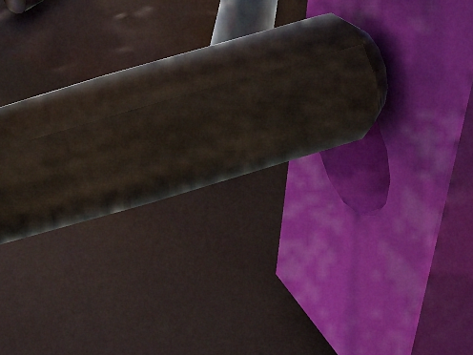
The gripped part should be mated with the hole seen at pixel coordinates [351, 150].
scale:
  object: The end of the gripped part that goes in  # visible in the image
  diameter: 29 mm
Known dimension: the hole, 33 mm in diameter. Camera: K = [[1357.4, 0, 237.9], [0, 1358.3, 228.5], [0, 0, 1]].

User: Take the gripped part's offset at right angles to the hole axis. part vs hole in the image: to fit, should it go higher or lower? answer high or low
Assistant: low
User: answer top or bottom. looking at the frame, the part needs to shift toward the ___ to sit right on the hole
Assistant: bottom
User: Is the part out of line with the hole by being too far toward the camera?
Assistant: Yes
